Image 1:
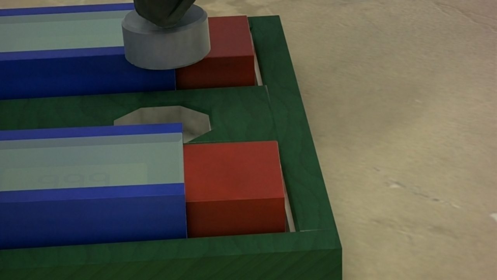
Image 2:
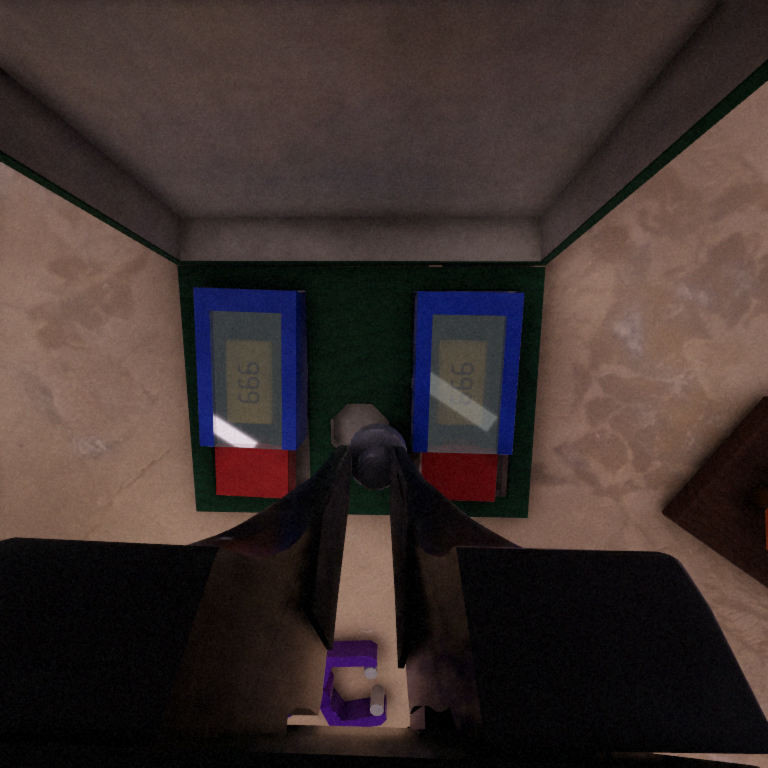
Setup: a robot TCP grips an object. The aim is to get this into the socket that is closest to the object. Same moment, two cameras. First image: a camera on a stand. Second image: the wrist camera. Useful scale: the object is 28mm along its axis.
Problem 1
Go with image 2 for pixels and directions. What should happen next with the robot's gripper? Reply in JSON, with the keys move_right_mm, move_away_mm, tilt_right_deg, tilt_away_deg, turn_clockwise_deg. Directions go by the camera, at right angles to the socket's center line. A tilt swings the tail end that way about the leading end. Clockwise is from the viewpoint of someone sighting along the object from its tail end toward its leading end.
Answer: {"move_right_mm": -10.4, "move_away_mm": -0.9, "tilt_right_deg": 0, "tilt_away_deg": 3, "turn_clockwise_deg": 0}
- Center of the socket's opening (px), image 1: (161, 123)
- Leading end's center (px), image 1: (168, 54)
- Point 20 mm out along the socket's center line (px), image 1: (158, 61)
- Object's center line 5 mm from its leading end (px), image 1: (166, 39)
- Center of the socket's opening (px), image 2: (359, 432)
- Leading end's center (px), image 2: (377, 451)
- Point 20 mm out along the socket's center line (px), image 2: (355, 445)
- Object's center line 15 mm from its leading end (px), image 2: (376, 461)
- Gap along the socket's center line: 18.1 mm
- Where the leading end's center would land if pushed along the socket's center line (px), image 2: (379, 439)
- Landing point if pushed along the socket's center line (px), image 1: (170, 109)
